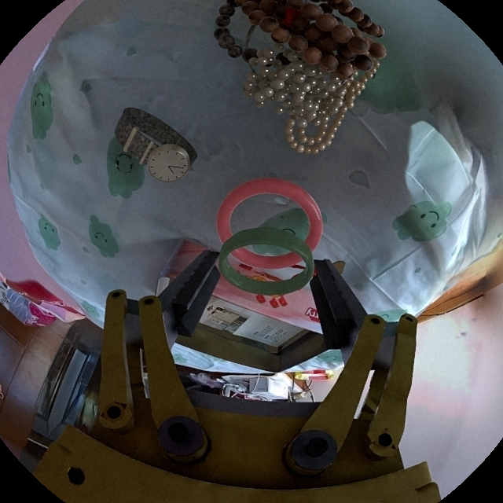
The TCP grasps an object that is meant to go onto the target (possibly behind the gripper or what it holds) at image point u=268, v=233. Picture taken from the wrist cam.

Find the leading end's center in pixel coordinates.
[266, 259]
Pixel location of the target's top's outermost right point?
[320, 238]
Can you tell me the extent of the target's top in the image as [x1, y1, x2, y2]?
[217, 184, 321, 269]
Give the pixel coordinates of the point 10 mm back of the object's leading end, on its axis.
[265, 270]
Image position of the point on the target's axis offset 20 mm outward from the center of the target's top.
[267, 249]
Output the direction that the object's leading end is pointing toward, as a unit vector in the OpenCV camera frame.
[0.13, -0.77, 0.63]
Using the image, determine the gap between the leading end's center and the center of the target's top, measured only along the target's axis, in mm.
18.4 mm
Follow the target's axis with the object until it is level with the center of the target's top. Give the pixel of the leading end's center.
[268, 243]
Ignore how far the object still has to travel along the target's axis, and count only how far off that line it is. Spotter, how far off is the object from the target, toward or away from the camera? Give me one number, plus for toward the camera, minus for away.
-10.5 mm
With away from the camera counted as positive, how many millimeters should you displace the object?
-10.5 mm
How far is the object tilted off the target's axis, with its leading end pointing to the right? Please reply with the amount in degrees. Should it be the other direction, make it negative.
1
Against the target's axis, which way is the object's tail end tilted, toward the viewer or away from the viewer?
Away
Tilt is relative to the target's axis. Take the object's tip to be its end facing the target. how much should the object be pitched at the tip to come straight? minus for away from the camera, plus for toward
-10°
